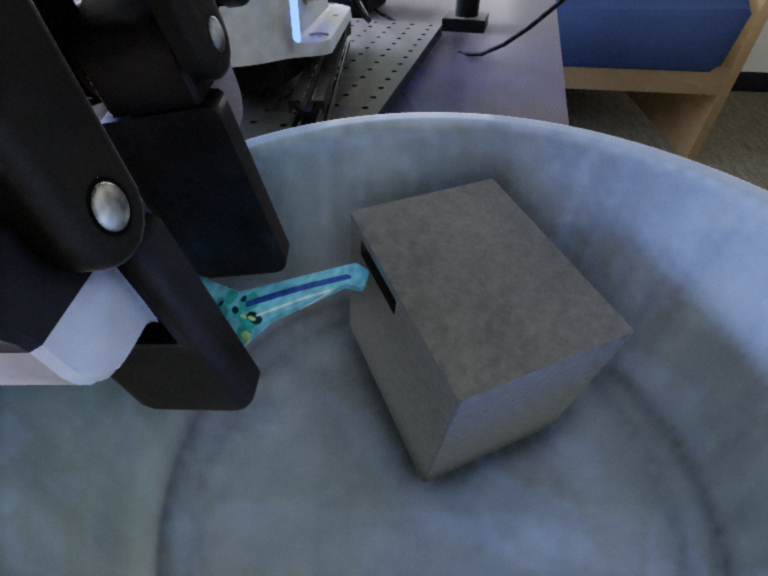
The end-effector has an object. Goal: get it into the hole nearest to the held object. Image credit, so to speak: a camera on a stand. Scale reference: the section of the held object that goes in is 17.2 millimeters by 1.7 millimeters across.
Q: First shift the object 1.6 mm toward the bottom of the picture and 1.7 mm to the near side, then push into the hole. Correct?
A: No. Tilt the object's rear end 2 degrees toward the top of the picture and 7 degrees to the far side, pivoting on its leading end. Then make that move, and slide it straight in.
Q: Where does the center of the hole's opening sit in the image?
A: (377, 275)
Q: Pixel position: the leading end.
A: (367, 271)
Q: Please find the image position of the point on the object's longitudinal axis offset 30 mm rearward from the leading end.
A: (241, 311)
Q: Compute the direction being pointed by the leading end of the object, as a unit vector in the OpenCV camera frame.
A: [0.86, -0.30, 0.42]
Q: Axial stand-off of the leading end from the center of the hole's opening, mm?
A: 1.4 mm
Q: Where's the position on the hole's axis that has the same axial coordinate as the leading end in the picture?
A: (371, 277)
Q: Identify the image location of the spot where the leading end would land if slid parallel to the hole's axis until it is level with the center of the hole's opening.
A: (373, 269)
